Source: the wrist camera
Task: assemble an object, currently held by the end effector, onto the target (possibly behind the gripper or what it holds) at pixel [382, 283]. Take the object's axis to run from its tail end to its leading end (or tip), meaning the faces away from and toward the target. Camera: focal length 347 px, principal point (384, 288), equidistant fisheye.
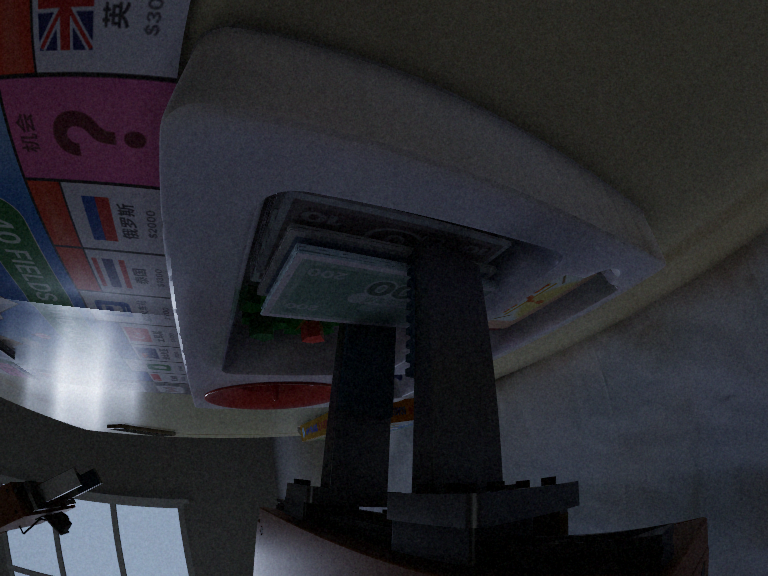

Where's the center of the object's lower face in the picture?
(385, 294)
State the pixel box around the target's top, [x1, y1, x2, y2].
[255, 228, 498, 314]
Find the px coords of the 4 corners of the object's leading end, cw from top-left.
(297, 241), (498, 281), (435, 323), (260, 306)
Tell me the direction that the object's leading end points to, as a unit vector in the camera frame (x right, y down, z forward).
[-0.16, -0.88, 0.46]
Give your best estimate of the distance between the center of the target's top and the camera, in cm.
12.3 cm
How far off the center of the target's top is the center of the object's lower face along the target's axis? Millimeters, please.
2.9 mm
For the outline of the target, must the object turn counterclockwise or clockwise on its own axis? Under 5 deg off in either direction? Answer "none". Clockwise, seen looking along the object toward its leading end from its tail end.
none
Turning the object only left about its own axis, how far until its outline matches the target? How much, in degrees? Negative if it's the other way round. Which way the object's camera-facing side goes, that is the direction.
1
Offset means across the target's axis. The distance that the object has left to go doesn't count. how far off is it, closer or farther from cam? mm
farther, 3.4 mm
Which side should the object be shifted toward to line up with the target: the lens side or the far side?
the lens side
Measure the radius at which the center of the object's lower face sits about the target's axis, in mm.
3.4
